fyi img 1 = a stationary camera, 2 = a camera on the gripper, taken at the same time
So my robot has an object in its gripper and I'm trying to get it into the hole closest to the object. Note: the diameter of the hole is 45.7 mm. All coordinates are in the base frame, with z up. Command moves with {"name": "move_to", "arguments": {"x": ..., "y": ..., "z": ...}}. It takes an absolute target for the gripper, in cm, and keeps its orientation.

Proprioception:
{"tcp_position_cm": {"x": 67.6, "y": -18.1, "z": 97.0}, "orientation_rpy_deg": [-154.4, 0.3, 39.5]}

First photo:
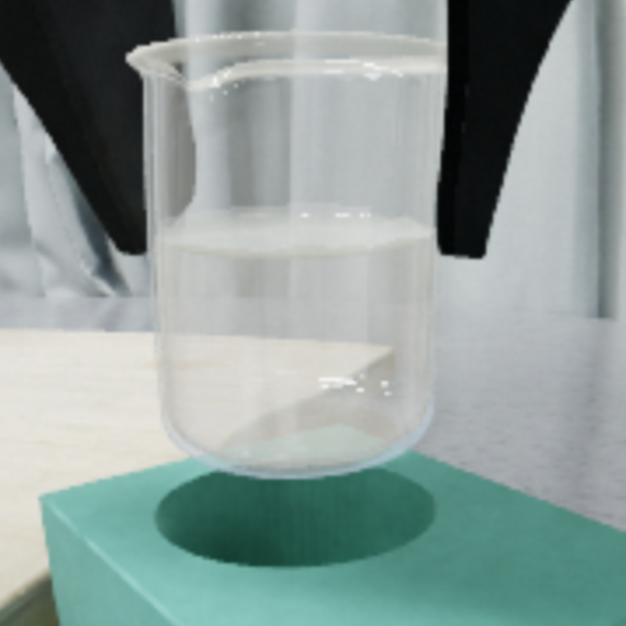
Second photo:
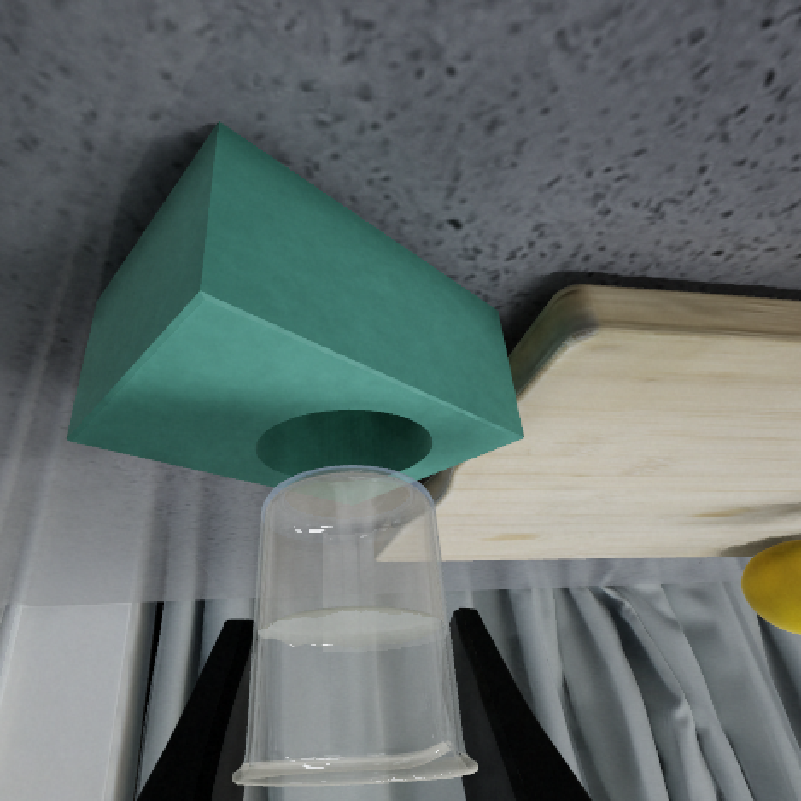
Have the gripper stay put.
{"name": "move_to", "arguments": {"x": 67.6, "y": -18.1, "z": 97.0}}
